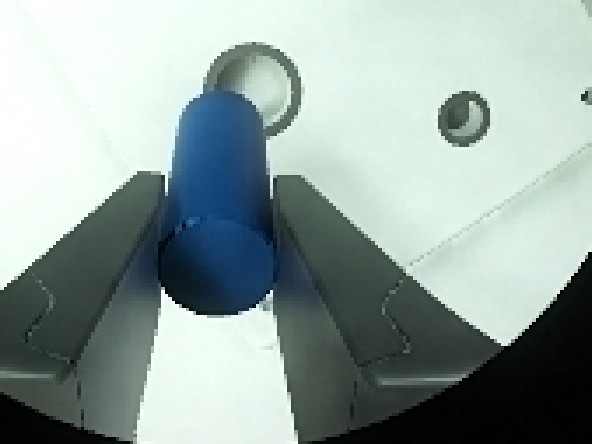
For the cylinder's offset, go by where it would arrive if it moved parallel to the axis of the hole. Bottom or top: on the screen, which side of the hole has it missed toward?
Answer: bottom
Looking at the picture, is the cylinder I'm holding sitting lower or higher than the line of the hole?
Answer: lower
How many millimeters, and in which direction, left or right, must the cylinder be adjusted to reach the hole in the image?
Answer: 7 mm, right
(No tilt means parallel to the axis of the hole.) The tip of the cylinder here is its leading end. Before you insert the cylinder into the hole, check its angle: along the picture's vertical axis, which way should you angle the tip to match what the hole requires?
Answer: Down
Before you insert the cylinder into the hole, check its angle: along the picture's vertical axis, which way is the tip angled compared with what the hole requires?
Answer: Up
